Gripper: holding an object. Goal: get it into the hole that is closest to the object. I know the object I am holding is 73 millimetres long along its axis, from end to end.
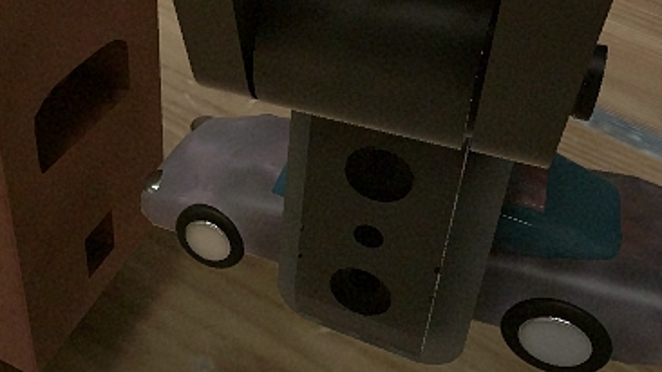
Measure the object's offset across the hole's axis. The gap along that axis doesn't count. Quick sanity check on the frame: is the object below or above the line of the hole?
Below

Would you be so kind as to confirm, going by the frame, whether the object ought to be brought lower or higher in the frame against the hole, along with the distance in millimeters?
Higher, 7.4 mm

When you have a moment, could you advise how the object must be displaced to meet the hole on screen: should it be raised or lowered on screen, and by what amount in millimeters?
Raised, 7.4 mm

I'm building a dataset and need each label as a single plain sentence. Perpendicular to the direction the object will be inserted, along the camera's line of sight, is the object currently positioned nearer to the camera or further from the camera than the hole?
It is positioned further from the camera.

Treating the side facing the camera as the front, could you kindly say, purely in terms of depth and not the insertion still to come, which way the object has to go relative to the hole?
Toward the front

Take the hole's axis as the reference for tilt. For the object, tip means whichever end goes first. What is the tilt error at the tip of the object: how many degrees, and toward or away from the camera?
2° away from the camera

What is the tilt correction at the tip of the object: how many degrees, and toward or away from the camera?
2° toward the camera

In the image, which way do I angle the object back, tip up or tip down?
Tip up

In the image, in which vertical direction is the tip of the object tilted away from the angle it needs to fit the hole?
Down
